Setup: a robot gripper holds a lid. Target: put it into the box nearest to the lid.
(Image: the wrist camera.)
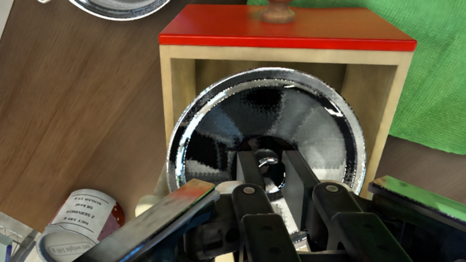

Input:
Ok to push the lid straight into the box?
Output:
Not yet. Tilt the lid's back end 10° left and 15° away from the camera, pivoting on its leading end. Move the lid 2.0 mm right and 7.1 mm away from the camera. Then slide it straight in.
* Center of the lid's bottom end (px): (264, 167)
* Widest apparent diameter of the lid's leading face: 172 px
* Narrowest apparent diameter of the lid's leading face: 158 px
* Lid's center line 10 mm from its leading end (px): (268, 174)
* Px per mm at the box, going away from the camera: 1.5
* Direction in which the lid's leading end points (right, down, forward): [0.00, -0.30, 0.96]
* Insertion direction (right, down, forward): [0.13, -0.54, 0.83]
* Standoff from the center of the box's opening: 14.4 mm
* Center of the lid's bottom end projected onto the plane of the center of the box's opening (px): (264, 152)
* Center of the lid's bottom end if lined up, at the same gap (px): (269, 178)
